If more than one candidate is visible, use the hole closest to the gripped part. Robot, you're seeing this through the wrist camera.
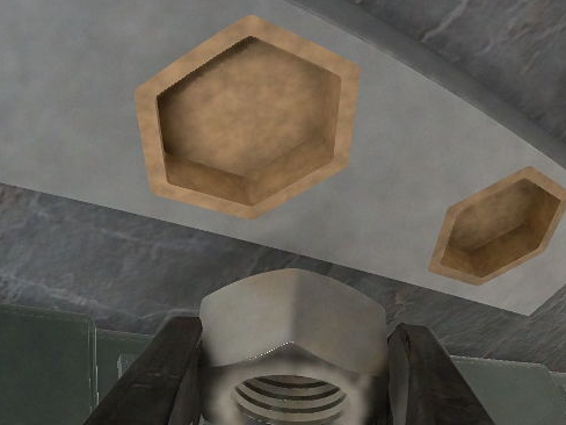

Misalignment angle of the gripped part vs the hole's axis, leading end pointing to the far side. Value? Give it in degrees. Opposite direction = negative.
4
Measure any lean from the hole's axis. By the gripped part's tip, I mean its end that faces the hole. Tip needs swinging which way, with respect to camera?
Toward the camera.
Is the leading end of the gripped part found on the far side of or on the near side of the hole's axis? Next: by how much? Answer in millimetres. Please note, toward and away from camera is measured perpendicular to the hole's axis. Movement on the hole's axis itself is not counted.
18 mm to the far side
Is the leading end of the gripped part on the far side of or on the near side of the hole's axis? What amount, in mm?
18 mm to the far side
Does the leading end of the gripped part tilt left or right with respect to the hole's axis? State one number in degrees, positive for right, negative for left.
16
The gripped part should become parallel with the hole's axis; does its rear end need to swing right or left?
right
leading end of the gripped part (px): [292, 326]
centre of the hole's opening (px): [250, 130]
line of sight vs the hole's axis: 35°
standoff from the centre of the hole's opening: 21 mm
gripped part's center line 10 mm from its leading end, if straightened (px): [310, 388]
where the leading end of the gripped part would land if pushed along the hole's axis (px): [262, 221]
